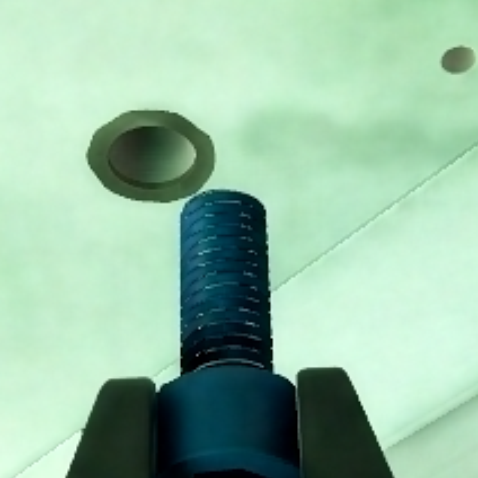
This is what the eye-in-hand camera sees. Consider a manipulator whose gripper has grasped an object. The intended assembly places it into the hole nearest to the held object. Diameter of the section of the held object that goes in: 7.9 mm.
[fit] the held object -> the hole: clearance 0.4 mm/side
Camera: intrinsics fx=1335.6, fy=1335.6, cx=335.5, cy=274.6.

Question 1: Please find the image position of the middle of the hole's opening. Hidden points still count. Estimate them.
(151, 158)
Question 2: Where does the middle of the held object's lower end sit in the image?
(223, 212)
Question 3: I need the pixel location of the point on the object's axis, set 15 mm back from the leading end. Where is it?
(226, 351)
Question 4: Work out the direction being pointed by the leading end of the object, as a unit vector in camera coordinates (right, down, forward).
[-0.07, -0.82, 0.57]
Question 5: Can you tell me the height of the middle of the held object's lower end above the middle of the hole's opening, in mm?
12.7
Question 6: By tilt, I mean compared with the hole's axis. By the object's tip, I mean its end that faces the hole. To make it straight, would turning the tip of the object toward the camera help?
No
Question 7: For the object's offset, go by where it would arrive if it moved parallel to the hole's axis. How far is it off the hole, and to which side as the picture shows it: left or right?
6.7 mm to the right
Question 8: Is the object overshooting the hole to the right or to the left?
right
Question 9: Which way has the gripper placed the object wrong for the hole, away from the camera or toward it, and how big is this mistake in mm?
Toward the camera, 5.4 mm.
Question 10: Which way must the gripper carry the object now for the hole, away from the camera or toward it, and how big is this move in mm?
Away from the camera, 5.4 mm.
